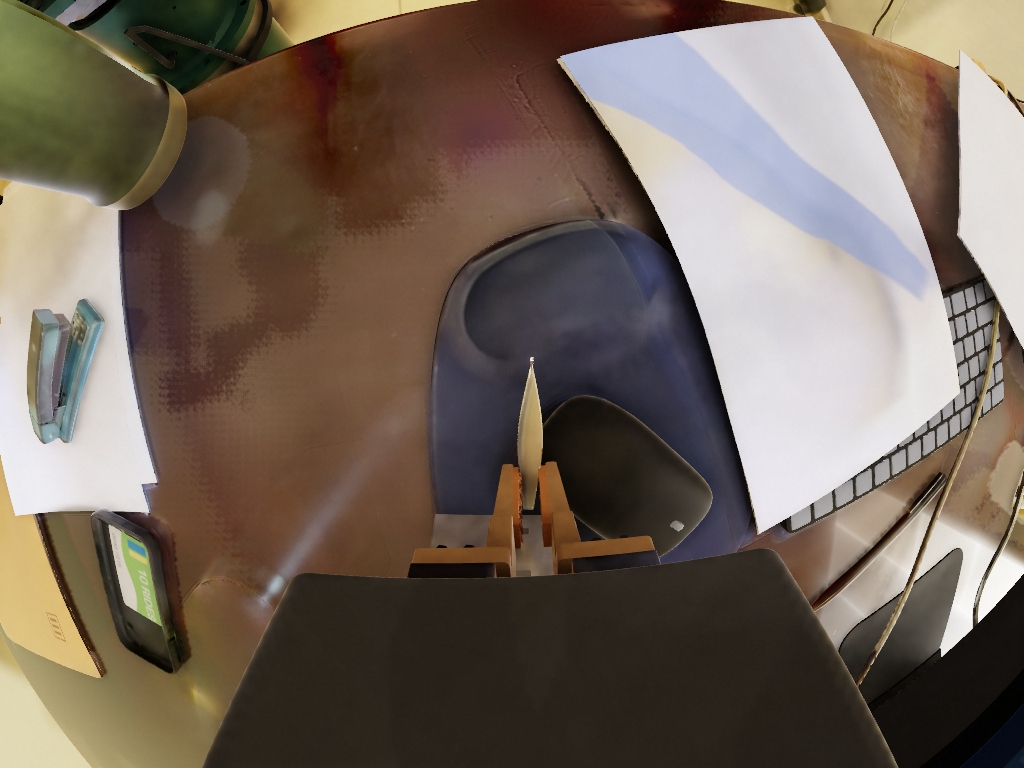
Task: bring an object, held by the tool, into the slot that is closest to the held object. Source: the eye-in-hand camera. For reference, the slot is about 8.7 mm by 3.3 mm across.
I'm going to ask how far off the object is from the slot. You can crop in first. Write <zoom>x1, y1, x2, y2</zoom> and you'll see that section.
<zoom>470, 450, 570, 550</zoom>
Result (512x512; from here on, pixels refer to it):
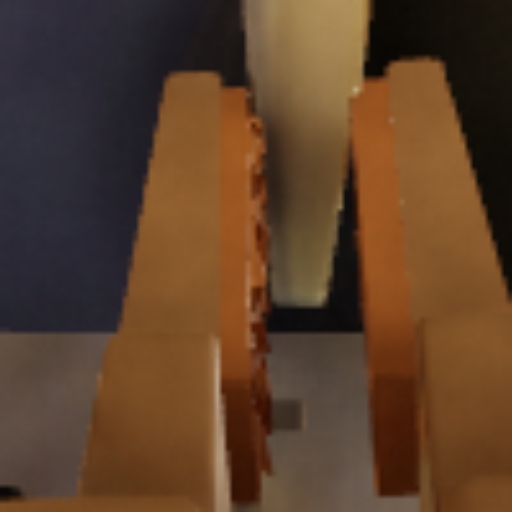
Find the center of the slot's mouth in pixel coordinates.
(256, 416)
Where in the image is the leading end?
(299, 298)
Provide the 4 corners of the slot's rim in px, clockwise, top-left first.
(206, 401), (306, 400), (307, 430), (206, 431)
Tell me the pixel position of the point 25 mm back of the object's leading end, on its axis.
(305, 59)
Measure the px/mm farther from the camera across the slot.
9.2
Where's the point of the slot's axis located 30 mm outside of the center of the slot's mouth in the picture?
(257, 187)
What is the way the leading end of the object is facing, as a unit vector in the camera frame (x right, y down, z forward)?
[0.00, 0.89, 0.45]
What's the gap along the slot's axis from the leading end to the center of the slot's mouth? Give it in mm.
14 mm
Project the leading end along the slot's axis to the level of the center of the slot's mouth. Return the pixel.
(296, 397)
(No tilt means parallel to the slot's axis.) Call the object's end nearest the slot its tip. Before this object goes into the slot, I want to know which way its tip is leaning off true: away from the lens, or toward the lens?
Toward the lens
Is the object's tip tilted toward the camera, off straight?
Yes.
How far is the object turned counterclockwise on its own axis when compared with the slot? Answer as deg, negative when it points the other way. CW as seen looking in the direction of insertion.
-1
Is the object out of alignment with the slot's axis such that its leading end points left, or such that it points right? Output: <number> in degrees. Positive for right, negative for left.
0
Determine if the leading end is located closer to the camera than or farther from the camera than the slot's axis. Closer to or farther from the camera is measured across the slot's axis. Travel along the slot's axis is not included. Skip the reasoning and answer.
farther
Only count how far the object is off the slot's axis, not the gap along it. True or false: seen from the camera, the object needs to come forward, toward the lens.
True
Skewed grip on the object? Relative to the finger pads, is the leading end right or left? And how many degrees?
left, 4°
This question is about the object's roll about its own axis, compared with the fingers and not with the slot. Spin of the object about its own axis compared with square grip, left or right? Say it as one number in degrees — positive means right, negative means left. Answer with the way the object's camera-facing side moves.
-1
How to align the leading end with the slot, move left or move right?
left
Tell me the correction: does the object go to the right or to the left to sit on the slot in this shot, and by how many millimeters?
To the left, 3 millimeters
